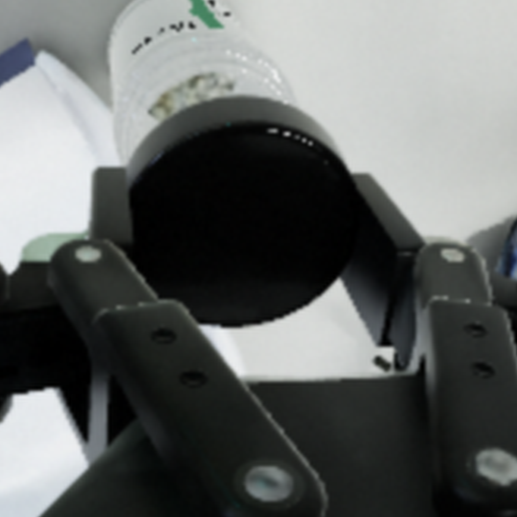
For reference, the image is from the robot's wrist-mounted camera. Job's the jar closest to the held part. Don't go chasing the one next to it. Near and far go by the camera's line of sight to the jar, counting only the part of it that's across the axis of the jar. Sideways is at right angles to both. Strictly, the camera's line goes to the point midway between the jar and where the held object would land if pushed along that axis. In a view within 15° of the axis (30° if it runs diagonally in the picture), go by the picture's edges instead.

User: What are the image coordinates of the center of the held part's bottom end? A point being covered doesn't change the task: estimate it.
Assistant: x=234, y=201

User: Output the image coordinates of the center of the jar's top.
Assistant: x=215, y=149

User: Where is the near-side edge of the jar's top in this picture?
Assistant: x=182, y=66

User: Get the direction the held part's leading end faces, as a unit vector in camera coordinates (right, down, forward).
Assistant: [0.02, -0.49, 0.87]

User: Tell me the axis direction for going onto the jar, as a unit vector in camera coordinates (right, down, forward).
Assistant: [-0.01, -0.38, 0.93]

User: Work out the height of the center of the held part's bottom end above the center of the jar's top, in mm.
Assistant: 20.9

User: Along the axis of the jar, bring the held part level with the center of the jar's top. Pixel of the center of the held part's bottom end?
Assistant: x=221, y=165

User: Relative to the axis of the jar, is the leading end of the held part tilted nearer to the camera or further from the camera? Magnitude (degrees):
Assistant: 6° nearer

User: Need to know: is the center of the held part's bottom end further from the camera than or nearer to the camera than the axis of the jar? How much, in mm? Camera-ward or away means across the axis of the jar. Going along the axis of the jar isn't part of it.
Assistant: 4.5 mm further

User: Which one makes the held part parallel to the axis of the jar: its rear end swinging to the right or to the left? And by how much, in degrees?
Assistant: 4° right
